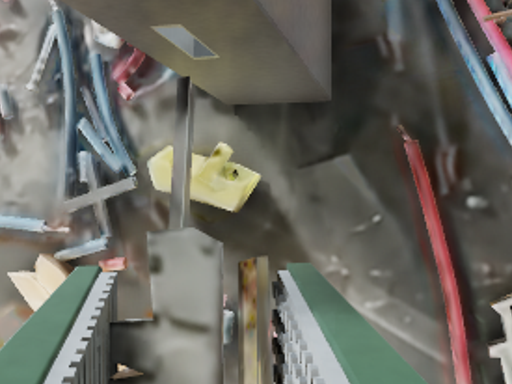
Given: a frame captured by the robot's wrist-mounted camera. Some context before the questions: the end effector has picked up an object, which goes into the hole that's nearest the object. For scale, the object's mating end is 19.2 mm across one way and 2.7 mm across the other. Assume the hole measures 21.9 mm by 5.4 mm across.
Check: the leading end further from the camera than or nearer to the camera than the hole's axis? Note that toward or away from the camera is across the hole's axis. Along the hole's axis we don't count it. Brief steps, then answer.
Leading end at (186, 90), hole at (187, 43)
Gap along the axis ≈ 8.8 mm
Pushed straight in, it lands at (187, 50)
Its miss has a component of 6.6 px further from the camera
Scale that way ≈ 1.29 px/mm
Offset = 6.6 / 1.29 = 5.1 mm
So: further

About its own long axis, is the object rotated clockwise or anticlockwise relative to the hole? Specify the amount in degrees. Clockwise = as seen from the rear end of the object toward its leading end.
clockwise, 16°

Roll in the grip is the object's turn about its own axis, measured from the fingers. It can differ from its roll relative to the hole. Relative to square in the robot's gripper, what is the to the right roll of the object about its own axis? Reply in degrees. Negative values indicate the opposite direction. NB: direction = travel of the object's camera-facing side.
-3

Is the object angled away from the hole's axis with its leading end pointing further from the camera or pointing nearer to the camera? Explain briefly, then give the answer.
If it were straight, the object would be seen about 78° from end-on
It's seen about 72° from end-on
Its rear end leans 78 - 72 = 6° nearer to the camera, so its leading end points further from the camera
So: further
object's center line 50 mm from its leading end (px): (179, 341)
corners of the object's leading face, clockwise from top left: (177, 75), (189, 75), (194, 104), (184, 104)
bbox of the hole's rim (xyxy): [154, 27, 214, 57]
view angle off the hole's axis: 74°
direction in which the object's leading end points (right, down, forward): [0.02, -0.97, 0.26]
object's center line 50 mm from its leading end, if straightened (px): (179, 337)
